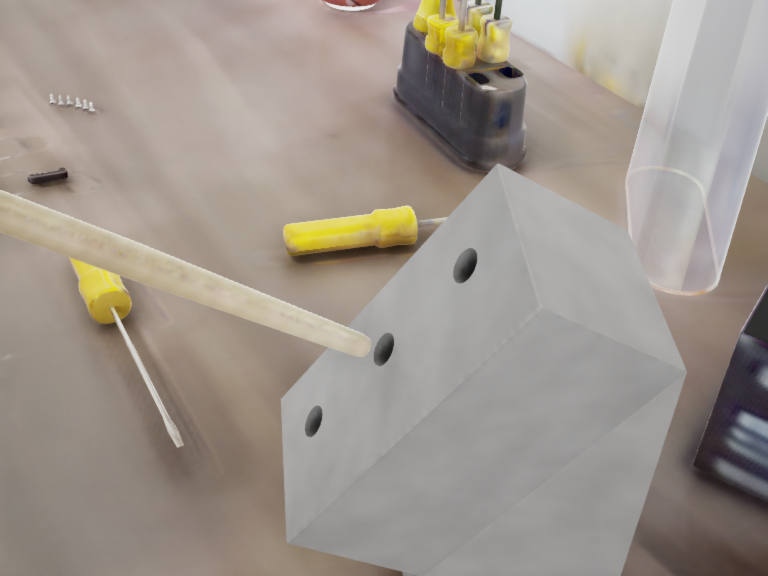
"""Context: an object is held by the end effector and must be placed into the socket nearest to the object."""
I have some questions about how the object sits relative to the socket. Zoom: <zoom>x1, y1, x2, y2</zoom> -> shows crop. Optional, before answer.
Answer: <zoom>260, 270, 430, 440</zoom>
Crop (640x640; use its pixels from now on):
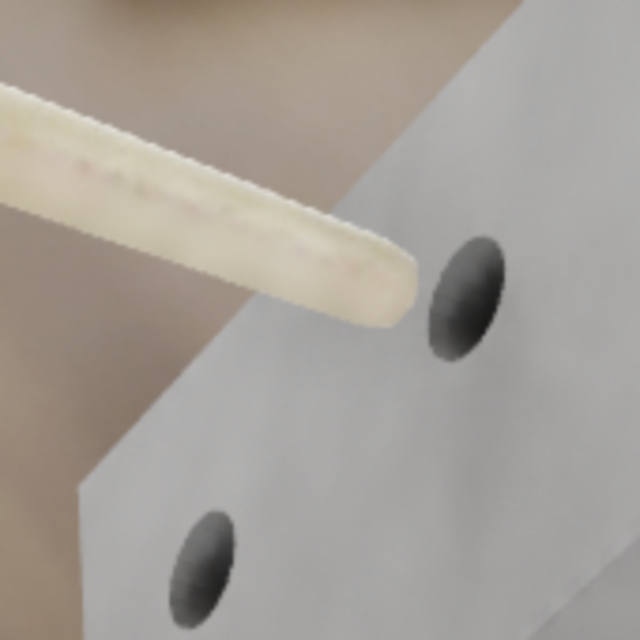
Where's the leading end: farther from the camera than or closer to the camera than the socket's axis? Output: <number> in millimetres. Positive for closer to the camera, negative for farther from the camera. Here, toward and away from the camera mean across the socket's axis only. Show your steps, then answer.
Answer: Leading end at (406, 295), socket at (465, 298)
Gap along the axis ≈ 6.4 mm
Pushed straight in, it lands at (491, 326)
Its miss has a component of 34.2 px closer to the camera
Scale that way ≈ 7.86 px/mm
Offset = 34.2 / 7.86 = 4.4 mm
So: 4.4
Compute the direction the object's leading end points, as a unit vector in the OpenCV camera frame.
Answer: [0.82, 0.34, 0.46]
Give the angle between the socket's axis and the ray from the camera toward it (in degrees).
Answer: 61
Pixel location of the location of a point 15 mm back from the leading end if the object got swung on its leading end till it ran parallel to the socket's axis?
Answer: (198, 217)
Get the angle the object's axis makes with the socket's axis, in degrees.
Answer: 0
